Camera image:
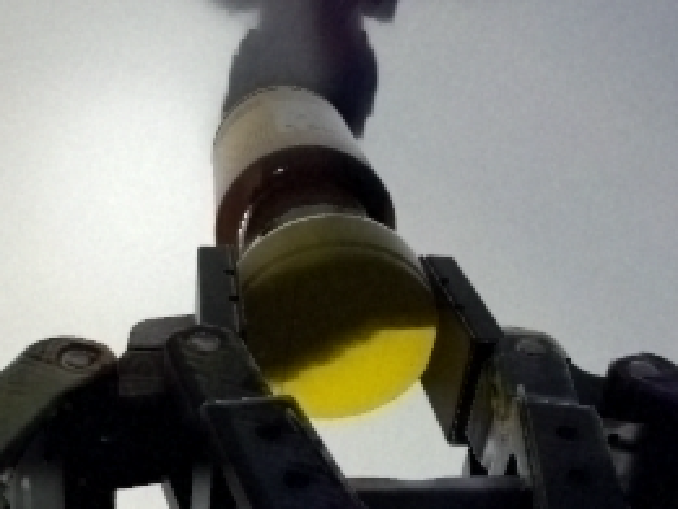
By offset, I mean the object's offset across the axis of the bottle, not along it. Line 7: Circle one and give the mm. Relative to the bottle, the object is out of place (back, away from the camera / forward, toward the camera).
Forward, toward the camera, 12.4 mm

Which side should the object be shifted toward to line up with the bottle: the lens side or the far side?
the far side

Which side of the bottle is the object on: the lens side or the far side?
the lens side

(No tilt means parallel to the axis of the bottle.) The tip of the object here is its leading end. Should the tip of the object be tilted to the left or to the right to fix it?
The tip should be tilted to the left.

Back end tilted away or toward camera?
away
